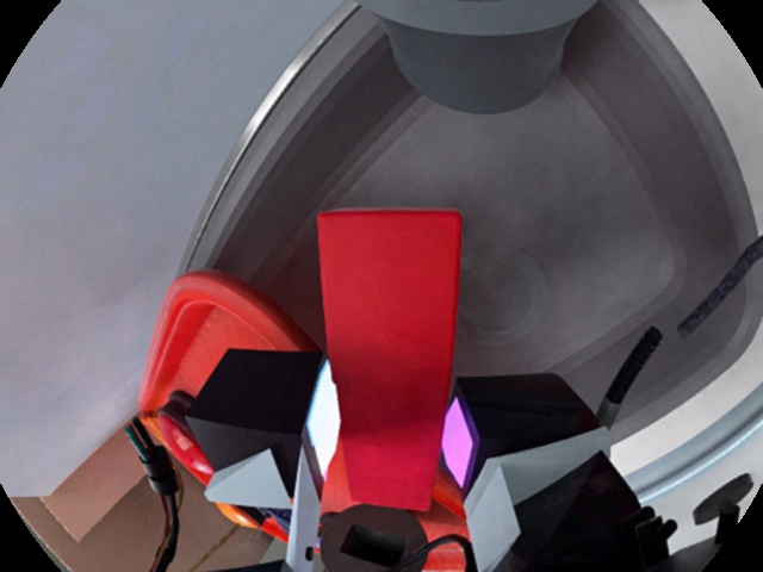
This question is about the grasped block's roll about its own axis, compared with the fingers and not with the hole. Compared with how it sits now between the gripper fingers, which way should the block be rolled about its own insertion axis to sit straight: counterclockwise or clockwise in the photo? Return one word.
counterclockwise
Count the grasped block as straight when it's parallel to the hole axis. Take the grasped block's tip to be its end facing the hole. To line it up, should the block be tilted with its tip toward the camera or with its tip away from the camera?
Tilt it 6.5° with its tip away from the camera.
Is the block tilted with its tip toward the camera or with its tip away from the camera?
It's tilted 6.5° with its tip toward the camera.
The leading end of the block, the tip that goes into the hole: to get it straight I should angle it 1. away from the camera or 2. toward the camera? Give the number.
1
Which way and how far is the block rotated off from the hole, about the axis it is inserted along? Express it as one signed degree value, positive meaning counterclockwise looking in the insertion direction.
+7.9°
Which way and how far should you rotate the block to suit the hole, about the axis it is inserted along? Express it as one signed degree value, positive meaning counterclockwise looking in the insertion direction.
-7.9°
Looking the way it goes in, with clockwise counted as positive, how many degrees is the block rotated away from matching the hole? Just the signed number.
-7.9
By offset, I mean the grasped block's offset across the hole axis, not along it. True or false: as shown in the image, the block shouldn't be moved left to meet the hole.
False
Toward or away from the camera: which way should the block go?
Toward the camera
